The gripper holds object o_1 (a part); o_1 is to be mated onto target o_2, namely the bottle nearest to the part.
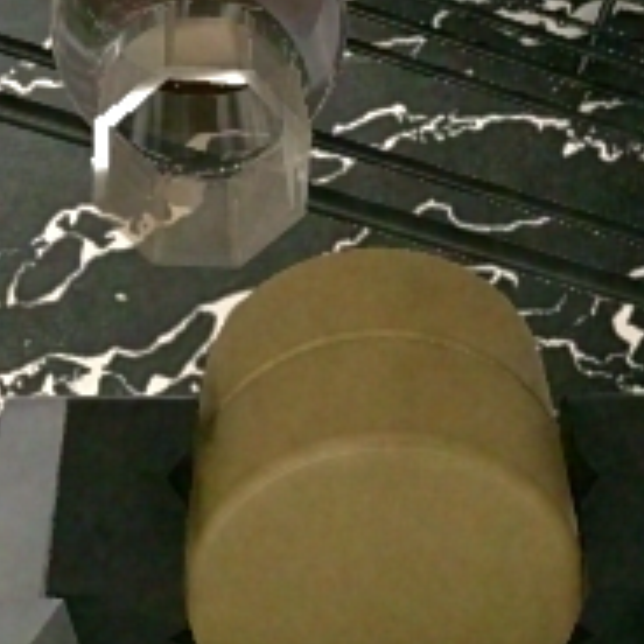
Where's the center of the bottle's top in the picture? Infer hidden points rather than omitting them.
(202, 169)
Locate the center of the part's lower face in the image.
(373, 391)
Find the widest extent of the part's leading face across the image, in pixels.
341 px
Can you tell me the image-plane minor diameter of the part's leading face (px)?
280 px
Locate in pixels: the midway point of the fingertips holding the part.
(378, 414)
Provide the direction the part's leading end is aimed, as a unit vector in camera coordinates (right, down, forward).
[-0.04, -0.46, 0.89]
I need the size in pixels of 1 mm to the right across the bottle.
9.6
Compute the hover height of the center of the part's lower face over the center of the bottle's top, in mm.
36.5 mm
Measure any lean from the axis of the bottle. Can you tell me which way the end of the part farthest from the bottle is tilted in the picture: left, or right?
Left
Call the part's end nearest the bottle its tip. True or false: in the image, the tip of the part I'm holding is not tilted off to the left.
True
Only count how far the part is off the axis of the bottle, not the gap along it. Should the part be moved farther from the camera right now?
No
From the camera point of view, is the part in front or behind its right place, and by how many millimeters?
Behind, 8.0 mm
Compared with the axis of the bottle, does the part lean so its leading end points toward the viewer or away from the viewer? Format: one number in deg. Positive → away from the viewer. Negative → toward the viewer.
-5
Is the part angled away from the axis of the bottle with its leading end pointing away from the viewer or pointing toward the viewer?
toward
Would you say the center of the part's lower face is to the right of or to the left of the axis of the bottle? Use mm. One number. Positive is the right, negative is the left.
+13.7
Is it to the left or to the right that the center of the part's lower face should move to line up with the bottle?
left
